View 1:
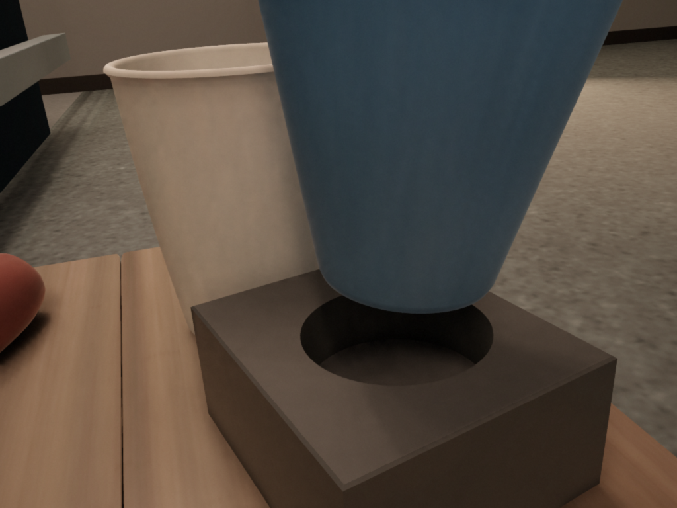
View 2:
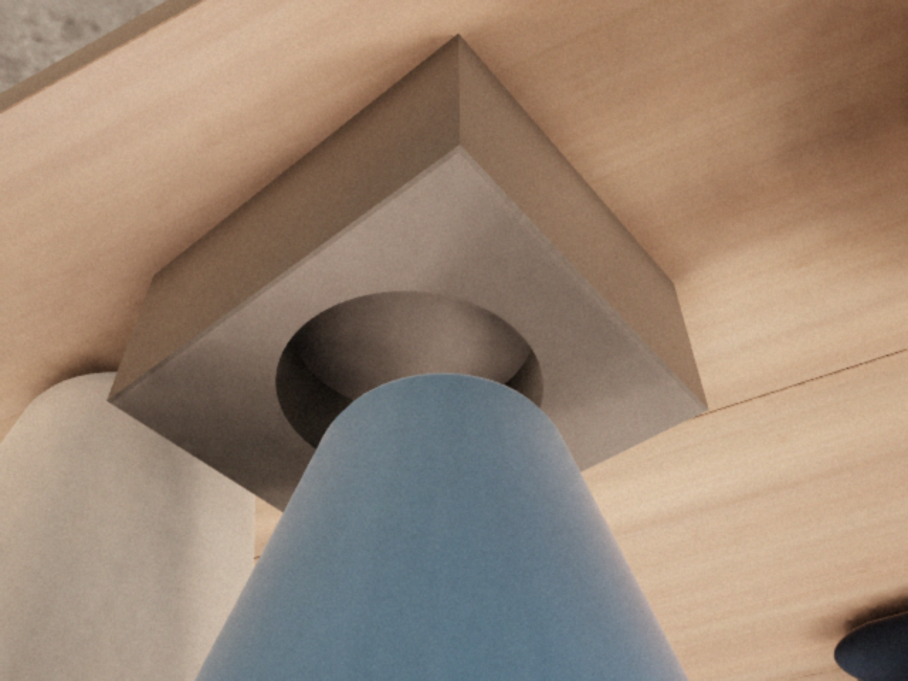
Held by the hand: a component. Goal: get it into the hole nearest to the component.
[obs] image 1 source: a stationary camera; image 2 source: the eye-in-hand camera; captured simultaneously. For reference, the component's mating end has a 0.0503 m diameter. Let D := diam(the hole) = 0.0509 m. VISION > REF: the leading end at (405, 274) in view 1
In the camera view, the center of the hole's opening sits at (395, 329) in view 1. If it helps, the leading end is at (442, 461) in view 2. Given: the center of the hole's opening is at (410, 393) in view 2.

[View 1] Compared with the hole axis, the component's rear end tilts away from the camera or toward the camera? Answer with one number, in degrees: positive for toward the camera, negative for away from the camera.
+0.9
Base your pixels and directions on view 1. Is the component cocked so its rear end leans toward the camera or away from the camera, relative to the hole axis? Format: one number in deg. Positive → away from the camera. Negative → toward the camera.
-0.9
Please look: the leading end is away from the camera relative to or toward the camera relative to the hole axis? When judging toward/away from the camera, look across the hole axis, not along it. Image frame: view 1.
Toward
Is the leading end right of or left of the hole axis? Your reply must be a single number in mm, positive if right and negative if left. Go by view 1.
+3
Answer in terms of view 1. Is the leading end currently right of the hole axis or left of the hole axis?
Right
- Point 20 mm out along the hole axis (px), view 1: (393, 260)
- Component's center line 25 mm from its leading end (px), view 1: (414, 176)
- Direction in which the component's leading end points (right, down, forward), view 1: [-0.04, 0.91, 0.42]
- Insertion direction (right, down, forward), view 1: [0.05, 0.92, 0.40]
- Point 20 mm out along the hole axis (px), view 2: (406, 476)
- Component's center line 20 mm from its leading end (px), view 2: (442, 552)
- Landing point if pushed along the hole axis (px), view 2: (443, 381)
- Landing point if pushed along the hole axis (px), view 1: (406, 342)
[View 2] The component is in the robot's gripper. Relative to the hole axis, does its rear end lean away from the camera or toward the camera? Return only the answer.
Toward
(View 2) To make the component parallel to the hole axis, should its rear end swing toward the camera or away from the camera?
Away
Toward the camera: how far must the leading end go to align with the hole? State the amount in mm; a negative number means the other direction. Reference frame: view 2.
-3
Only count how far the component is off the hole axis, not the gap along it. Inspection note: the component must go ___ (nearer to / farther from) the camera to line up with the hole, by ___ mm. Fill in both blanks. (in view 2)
Farther from, 3 mm
